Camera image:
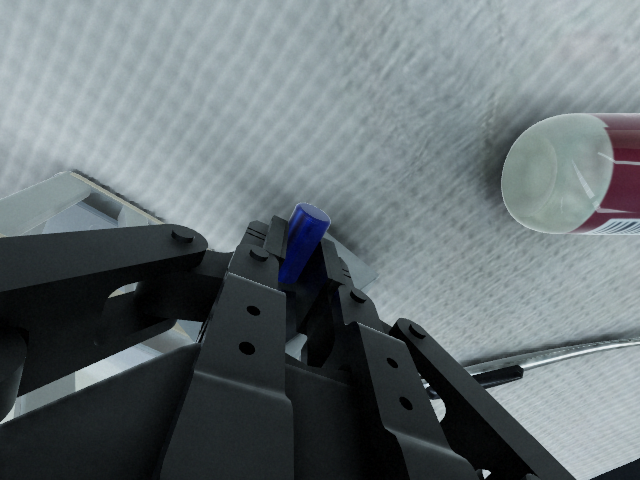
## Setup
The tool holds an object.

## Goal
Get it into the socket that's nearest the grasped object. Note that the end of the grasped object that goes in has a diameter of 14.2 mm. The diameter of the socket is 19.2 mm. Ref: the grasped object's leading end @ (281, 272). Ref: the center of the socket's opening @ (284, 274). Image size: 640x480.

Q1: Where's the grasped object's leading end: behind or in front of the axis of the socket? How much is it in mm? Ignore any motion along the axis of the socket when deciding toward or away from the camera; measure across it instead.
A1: In front, 0.7 mm
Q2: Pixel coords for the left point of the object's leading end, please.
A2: (266, 264)
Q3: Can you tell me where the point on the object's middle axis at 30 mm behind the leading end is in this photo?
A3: (314, 212)
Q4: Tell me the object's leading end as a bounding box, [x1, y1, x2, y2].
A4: [265, 261, 296, 284]
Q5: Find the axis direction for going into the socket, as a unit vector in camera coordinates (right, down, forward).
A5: [-0.46, 0.78, 0.42]
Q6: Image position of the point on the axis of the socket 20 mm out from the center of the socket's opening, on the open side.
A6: (305, 237)
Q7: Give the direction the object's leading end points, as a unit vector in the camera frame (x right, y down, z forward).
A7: [-0.47, 0.80, 0.38]
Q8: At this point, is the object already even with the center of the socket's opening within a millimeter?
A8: Yes
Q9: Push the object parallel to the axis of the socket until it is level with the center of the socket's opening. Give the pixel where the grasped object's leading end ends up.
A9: (280, 274)
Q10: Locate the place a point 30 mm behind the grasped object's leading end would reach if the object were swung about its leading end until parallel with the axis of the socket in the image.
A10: (314, 213)
